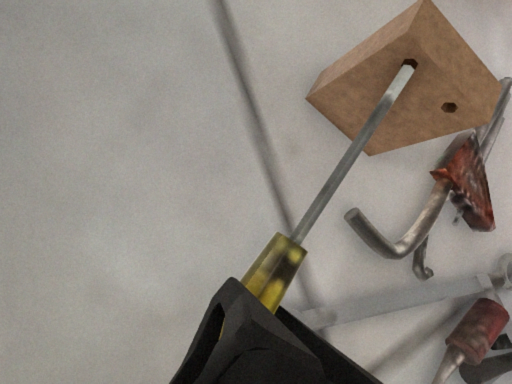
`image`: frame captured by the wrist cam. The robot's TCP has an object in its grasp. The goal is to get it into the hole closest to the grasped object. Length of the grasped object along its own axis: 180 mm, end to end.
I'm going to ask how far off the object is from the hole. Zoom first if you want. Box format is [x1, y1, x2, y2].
[340, 30, 440, 130]
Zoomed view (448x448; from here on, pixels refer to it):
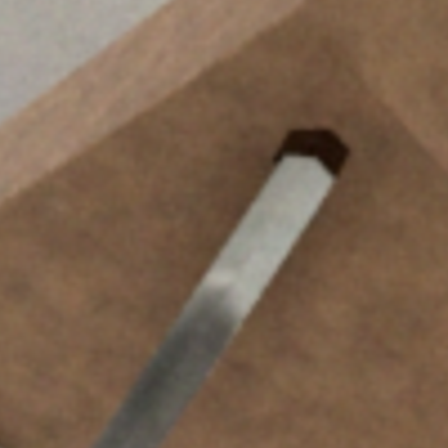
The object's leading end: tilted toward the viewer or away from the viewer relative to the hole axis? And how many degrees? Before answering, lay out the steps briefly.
If it were straight, the object would be seen about 43° from end-on
It's seen about 53° from end-on
Its back end leans 53 - 43 = 10° away from the viewer, so its leading end points toward the viewer
Final answer: 10 degrees toward
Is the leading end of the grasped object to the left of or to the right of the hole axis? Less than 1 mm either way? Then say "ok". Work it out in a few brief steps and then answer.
Leading end at (305, 175), hole at (311, 156)
Gap along the axis ≈ 2.9 mm
Pushed straight in, it lands at (314, 155)
Its miss has a component of 2.2 px to the right
Scale that way ≈ 9.89 px/mm
Offset = 2.2 / 9.89 = 0.2 mm
Final answer: ok
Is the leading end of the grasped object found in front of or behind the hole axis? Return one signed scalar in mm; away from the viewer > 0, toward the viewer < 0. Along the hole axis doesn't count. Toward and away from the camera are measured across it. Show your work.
Leading end at (305, 175), hole at (311, 156)
Gap along the axis ≈ 2.9 mm
Pushed straight in, it lands at (314, 155)
Its miss has a component of 1.4 px toward the viewer
Scale that way ≈ 7.98 px/mm
Offset = 1.4 / 7.98 = 0.2 mm
Final answer: -0.2
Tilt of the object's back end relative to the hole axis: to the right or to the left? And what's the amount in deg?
6 degrees left
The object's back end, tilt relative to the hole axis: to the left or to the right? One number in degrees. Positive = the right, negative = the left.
-6
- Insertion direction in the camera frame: [0.48, -0.81, 0.32]
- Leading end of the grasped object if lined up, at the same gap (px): (302, 175)
